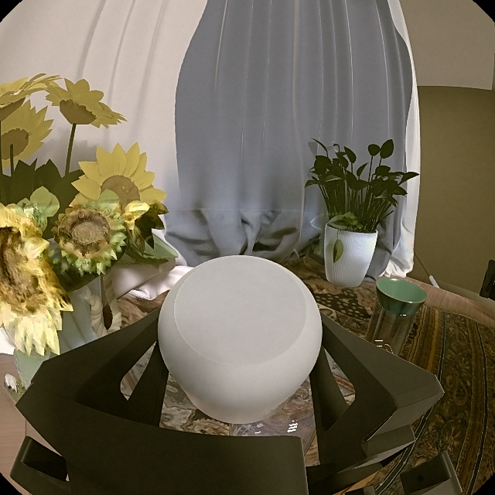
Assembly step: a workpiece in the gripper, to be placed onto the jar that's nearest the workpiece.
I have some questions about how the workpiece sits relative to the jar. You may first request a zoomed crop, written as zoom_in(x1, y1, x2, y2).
zoom_in(150, 225, 420, 495)
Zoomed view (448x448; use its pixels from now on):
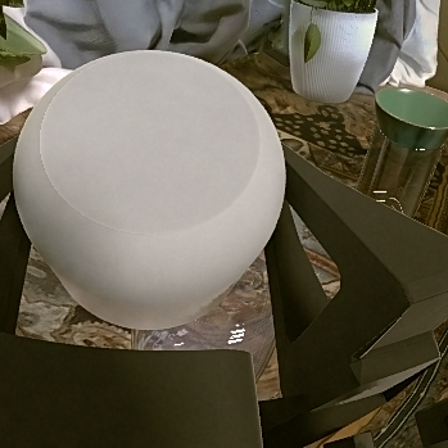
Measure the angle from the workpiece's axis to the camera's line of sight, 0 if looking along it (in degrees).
19 degrees
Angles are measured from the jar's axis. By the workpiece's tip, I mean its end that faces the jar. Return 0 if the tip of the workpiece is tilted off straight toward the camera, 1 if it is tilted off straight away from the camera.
1
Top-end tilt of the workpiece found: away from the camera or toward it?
The top end is tilted 25° toward the camera.
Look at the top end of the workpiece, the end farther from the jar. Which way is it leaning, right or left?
Right
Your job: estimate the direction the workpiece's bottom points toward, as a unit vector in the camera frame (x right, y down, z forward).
[-0.03, 0.75, 0.66]
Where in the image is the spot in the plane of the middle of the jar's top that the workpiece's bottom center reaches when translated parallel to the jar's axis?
(147, 273)
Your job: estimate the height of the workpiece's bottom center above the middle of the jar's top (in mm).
23.7 mm
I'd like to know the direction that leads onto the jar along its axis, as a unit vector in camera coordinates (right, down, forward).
[-0.04, 0.96, 0.28]
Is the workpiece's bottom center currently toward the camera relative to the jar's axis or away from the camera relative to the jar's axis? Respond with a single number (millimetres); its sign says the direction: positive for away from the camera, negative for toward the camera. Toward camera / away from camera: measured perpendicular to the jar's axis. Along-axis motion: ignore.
-6.8
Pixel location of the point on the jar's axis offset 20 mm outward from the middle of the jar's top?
(226, 235)
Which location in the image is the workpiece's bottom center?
(148, 234)
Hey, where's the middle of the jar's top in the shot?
(219, 268)
